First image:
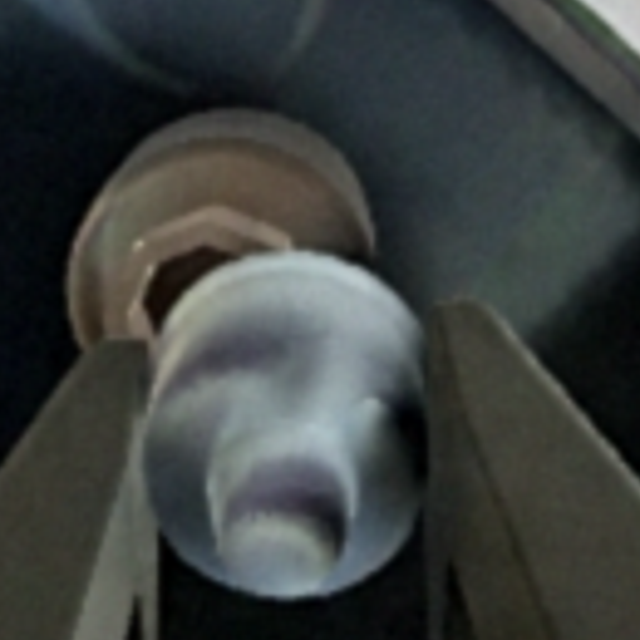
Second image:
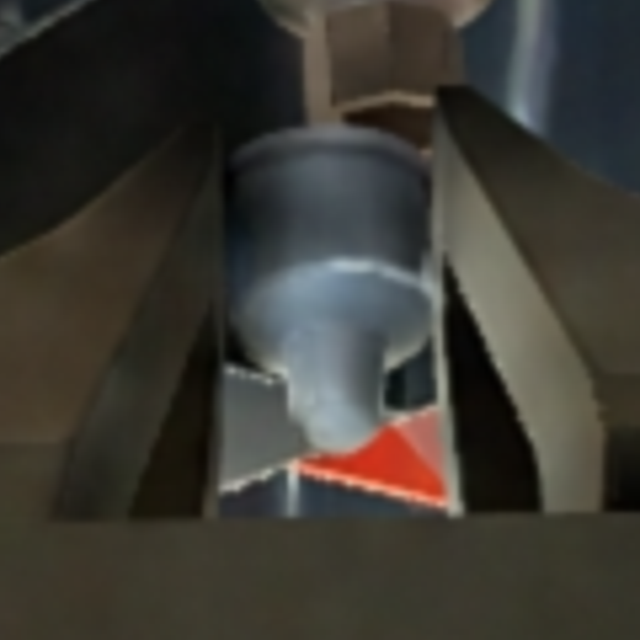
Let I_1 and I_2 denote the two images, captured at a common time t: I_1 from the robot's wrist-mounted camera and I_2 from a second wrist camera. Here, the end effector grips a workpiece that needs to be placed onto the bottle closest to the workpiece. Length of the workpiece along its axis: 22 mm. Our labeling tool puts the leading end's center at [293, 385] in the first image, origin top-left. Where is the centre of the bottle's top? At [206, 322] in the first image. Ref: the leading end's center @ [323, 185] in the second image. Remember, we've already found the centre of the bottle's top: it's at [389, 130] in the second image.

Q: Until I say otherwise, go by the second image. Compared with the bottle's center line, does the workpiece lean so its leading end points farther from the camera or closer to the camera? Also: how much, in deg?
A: 10° farther
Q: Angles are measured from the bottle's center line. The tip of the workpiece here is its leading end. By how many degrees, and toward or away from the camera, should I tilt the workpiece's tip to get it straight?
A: 10 degrees, toward the camera.
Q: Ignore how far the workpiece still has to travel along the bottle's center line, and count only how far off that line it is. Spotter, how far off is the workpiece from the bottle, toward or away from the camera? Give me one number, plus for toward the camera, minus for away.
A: +2.9 mm
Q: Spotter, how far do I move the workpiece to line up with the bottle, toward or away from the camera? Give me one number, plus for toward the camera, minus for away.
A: -2.9 mm
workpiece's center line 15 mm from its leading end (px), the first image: [287, 490]
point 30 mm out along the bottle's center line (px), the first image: [158, 435]
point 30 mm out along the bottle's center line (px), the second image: [416, 497]
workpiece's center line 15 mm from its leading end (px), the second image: [332, 354]
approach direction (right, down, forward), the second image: [-0.07, -0.87, 0.50]
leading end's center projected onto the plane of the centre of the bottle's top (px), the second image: [319, 118]
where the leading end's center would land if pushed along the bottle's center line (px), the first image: [296, 365]
